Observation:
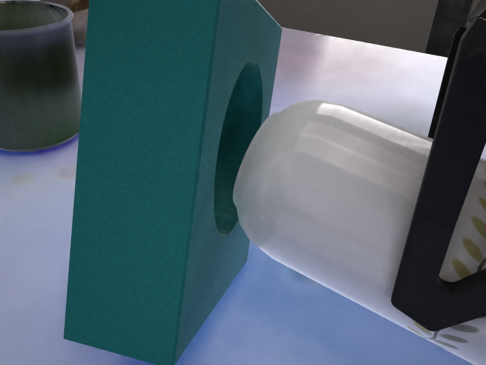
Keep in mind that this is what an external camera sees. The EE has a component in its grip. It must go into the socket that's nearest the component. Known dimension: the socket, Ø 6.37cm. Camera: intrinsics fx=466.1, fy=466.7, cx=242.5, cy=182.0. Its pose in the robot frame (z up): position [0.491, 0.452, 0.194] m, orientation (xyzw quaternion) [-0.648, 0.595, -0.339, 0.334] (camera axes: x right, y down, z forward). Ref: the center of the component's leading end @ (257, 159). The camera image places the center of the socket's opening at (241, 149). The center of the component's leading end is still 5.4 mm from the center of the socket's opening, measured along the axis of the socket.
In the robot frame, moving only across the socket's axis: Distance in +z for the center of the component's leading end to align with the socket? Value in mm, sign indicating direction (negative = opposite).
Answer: +5.3
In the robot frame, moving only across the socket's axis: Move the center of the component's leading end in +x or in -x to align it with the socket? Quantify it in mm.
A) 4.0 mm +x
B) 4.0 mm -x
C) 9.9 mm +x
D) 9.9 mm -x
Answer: B
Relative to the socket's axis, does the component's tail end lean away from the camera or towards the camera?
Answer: Towards
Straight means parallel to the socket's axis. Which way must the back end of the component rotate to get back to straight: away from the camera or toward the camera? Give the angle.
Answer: Away from the camera, 4°
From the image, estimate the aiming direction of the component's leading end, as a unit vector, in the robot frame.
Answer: [0.38, 0.91, 0.18]
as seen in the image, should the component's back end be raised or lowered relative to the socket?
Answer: it should be raised.
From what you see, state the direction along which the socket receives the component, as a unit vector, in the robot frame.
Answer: [0.21, 0.98, 0.00]
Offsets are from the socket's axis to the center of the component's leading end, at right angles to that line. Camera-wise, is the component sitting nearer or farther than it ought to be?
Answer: farther
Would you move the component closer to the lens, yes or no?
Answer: Yes
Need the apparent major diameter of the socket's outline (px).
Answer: 177 px
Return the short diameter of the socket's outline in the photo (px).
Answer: 39 px
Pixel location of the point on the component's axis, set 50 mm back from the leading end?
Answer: (383, 216)
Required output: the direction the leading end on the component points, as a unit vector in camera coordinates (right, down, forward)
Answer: [-0.88, -0.42, 0.25]
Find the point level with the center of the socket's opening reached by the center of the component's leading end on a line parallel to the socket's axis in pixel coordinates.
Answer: (243, 156)
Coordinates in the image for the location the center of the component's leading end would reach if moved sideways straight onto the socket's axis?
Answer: (255, 152)
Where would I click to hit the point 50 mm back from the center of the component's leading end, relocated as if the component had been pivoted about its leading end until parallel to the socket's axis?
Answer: (393, 183)
